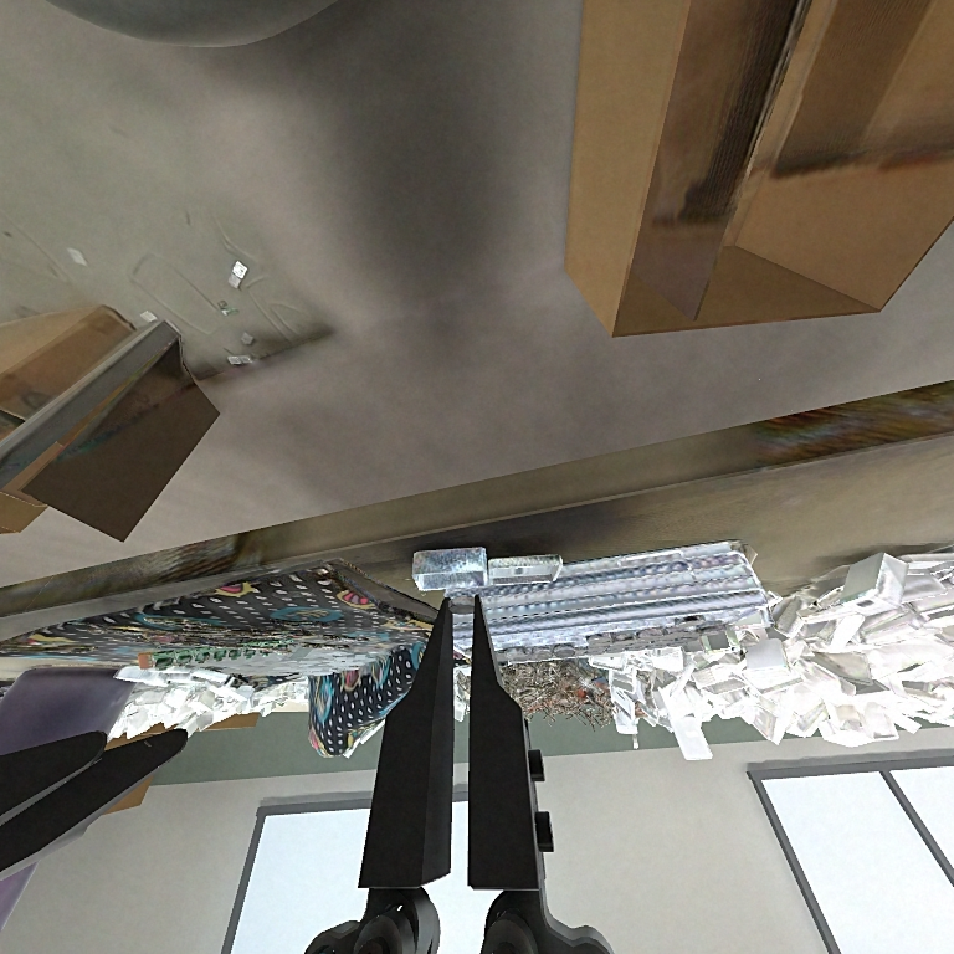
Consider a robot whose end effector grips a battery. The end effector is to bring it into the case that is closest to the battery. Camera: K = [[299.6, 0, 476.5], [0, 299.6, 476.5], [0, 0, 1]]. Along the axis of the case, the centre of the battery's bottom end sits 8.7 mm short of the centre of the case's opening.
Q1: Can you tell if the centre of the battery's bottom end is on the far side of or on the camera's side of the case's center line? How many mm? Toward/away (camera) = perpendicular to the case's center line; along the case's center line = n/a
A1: 4.2 mm to the camera's side
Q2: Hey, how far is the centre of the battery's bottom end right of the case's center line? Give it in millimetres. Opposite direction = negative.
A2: +4.4
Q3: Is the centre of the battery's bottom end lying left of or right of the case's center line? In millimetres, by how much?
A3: 4.4 mm right
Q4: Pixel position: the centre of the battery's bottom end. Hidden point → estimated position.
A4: (464,600)
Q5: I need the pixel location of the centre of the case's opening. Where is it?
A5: (451,580)
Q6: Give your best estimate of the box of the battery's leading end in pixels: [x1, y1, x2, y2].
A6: [447, 594, 480, 605]
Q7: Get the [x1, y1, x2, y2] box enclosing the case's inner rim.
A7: [415, 570, 484, 589]
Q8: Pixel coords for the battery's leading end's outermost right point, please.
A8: (480,600)
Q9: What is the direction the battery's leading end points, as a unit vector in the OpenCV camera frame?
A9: [-0.05, -0.76, 0.65]
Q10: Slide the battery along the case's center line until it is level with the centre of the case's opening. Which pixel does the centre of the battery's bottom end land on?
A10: (463,576)
